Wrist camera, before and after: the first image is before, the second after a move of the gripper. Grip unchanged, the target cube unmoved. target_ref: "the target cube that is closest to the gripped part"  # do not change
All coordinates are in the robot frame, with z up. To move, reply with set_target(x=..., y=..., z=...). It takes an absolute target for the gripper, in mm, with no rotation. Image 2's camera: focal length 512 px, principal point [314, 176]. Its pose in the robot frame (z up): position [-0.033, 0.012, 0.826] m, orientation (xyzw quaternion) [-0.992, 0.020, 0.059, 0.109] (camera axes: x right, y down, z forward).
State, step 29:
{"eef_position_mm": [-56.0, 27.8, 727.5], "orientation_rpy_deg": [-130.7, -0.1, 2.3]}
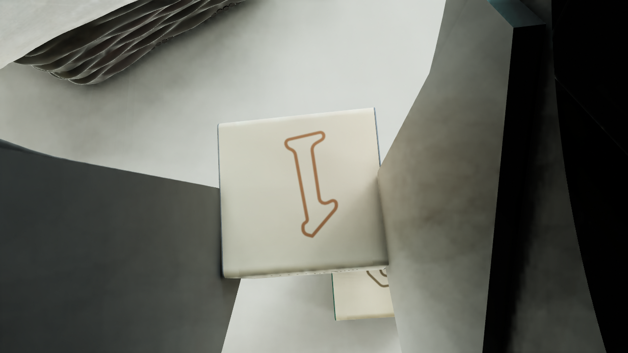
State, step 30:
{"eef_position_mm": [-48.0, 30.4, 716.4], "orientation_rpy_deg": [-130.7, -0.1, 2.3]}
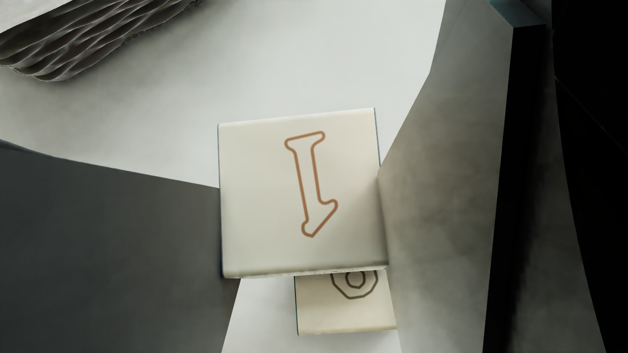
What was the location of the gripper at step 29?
[-56.0, 27.8, 727.5]
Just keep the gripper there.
set_target(x=-48.0, y=30.4, z=716.4)
